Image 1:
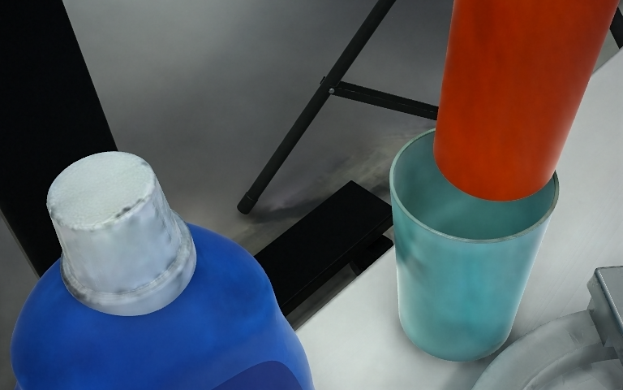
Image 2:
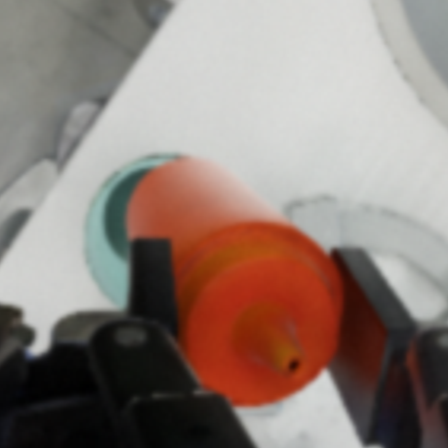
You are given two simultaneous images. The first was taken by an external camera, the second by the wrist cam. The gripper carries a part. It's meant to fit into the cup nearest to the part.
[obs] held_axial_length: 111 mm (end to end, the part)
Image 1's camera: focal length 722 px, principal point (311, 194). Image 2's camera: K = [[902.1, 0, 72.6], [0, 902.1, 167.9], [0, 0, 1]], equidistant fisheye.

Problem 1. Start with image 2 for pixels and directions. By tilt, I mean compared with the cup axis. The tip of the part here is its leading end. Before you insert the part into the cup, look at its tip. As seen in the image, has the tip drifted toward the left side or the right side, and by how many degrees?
The left side, 3 degrees
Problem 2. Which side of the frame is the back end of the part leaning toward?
Right
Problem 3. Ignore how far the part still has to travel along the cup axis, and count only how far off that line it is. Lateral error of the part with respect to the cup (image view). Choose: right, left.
Right
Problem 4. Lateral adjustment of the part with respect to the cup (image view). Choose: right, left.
Left
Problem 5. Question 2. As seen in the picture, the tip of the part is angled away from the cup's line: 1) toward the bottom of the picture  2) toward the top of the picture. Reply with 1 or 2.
2
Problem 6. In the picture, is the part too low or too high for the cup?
It's too high in the picture.
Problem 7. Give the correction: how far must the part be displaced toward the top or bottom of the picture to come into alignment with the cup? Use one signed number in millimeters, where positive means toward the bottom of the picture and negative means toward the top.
+5.9 mm
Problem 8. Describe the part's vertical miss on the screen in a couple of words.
Too far up
